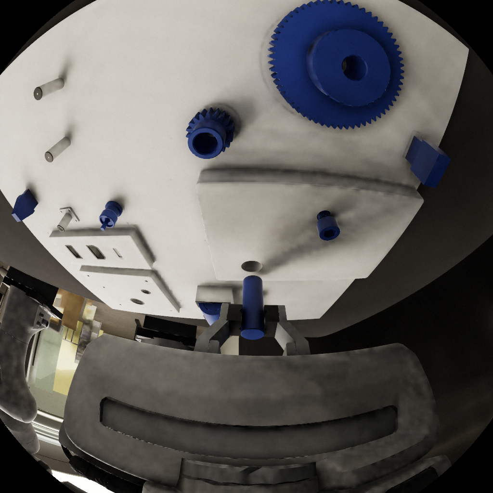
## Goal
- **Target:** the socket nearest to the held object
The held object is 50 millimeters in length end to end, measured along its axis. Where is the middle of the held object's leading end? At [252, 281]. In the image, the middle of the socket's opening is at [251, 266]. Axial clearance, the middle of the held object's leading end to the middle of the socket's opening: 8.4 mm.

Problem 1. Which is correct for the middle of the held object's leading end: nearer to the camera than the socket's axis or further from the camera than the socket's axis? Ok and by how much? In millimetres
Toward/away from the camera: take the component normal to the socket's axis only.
further, 10.3 mm

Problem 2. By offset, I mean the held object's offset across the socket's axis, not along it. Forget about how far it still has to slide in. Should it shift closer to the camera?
Yes

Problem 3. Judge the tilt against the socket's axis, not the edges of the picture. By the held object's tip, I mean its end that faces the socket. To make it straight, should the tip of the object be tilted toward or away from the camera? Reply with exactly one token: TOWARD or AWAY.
TOWARD

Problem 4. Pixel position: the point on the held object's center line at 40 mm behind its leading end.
[252, 322]

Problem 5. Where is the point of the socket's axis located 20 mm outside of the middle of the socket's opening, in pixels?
[251, 288]

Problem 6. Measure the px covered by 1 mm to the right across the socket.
1.2

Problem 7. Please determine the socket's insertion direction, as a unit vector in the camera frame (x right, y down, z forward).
[0.01, -0.79, 0.61]

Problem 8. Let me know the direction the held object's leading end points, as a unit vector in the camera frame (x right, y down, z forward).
[0.02, -0.60, 0.80]

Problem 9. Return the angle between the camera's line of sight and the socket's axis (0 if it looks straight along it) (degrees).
58 deg

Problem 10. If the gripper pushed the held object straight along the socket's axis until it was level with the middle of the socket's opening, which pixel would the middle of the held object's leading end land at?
[252, 273]
